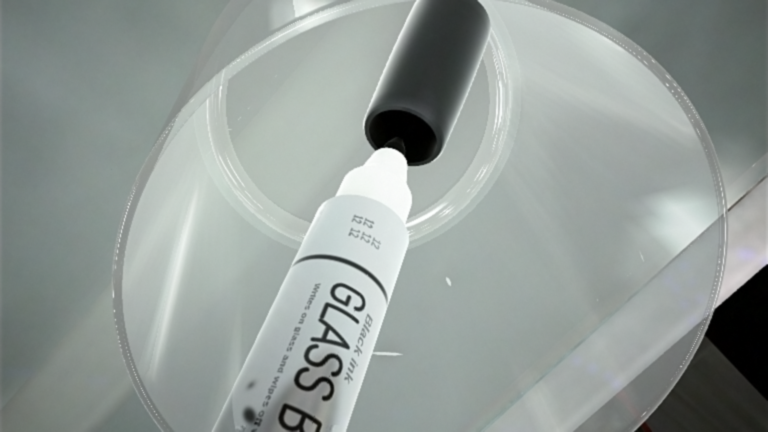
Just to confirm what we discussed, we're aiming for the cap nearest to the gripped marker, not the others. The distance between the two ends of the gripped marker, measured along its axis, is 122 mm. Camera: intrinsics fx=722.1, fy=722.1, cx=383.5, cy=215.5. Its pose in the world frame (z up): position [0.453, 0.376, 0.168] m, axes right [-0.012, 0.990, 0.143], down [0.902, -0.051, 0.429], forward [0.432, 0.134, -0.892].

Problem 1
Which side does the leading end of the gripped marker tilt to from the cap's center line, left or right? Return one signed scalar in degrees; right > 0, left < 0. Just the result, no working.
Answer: -0.7
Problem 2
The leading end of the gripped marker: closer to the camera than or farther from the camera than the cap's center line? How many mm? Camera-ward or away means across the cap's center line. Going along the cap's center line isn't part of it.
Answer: Closer, 1.8 mm
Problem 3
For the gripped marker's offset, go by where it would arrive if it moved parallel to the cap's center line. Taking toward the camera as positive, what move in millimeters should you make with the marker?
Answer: -1.8 mm
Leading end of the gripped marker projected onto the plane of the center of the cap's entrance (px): (402,130)
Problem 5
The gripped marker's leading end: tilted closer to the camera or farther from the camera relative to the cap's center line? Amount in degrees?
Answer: Farther, 6.3°
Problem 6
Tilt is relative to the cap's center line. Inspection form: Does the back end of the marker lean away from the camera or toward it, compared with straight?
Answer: The back end leans 6.3° toward the camera.
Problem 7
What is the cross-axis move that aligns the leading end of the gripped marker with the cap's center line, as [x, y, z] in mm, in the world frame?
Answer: [1.7, 0.1, -0.8]
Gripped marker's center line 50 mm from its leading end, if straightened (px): (298,376)
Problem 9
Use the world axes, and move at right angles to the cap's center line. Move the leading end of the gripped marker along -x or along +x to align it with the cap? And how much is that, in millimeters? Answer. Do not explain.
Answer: +x, 1.7 mm
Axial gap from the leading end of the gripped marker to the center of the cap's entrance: 2.8 mm
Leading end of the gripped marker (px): (398,140)
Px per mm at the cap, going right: 5.3
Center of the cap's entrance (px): (402,137)
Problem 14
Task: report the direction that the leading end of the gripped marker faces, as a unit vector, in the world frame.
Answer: [-0.32, 0.38, -0.87]
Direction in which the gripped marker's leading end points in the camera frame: [0.26, -0.68, 0.69]
